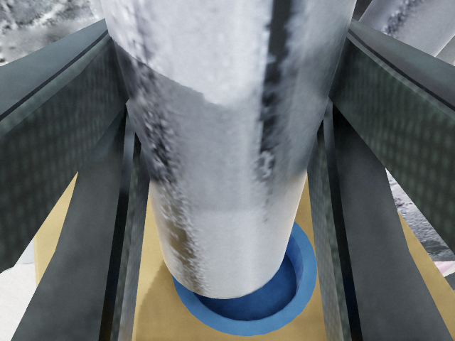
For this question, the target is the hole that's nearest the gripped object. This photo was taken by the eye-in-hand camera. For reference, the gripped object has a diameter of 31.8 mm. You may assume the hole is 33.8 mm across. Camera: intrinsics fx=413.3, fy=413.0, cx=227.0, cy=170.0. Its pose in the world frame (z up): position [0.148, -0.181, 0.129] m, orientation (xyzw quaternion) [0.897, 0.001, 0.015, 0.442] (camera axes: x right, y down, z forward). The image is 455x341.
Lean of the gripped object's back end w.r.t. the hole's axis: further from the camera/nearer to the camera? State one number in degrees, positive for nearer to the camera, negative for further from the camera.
0

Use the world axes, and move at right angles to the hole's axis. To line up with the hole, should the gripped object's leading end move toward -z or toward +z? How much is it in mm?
0 mm

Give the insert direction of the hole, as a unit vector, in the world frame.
[0.00, -1.00, 0.00]

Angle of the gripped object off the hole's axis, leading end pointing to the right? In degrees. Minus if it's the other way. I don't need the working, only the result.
0

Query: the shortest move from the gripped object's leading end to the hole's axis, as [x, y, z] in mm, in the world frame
[6.1, 0.0, -0.4]

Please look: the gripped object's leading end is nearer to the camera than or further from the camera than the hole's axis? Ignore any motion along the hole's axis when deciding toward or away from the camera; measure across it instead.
nearer

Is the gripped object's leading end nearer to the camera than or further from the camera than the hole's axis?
nearer

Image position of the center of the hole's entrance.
[244, 261]

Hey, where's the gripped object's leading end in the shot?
[223, 238]

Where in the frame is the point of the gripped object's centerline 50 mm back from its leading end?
[226, 92]

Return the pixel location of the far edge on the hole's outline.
[246, 210]

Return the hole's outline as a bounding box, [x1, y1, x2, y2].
[185, 211, 303, 320]

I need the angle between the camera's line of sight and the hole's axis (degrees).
25 degrees

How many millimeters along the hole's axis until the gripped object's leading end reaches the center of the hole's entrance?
14 mm

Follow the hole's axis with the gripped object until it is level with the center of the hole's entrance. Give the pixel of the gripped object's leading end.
[223, 262]

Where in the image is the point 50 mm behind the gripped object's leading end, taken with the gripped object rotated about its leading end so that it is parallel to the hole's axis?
[226, 91]
